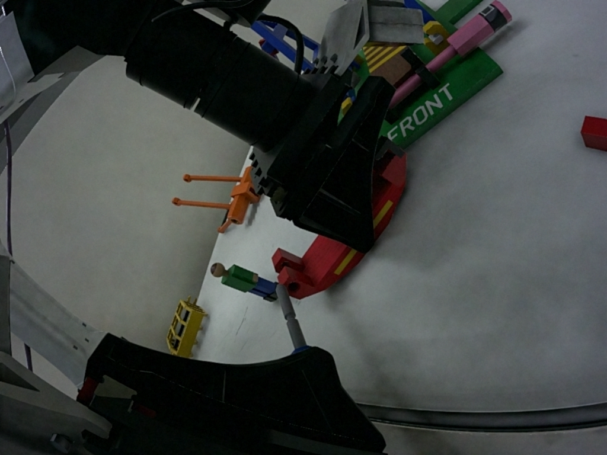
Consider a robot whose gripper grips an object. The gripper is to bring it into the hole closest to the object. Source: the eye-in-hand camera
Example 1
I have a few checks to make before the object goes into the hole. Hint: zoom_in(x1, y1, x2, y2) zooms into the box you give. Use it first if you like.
zoom_in(230, 220, 330, 320)
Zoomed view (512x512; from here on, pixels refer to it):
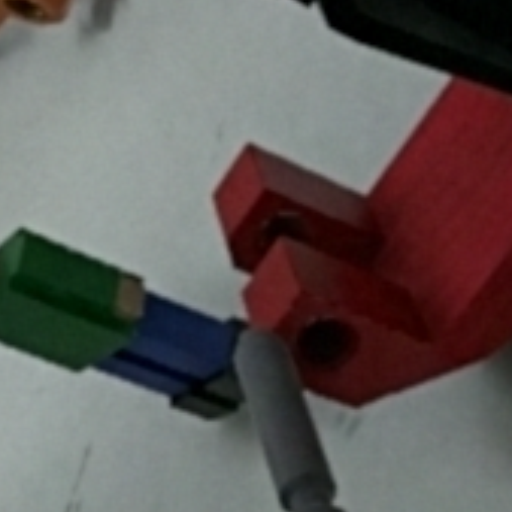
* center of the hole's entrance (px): (285, 239)
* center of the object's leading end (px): (255, 338)
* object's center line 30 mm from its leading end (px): (301, 473)
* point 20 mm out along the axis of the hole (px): (313, 310)
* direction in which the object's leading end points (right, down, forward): [-0.26, -0.45, 0.86]
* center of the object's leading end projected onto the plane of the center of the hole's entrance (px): (220, 228)

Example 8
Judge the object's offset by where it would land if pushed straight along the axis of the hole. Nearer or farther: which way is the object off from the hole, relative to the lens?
Nearer

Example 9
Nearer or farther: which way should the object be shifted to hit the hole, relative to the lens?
Farther
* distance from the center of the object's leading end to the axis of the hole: 12 mm
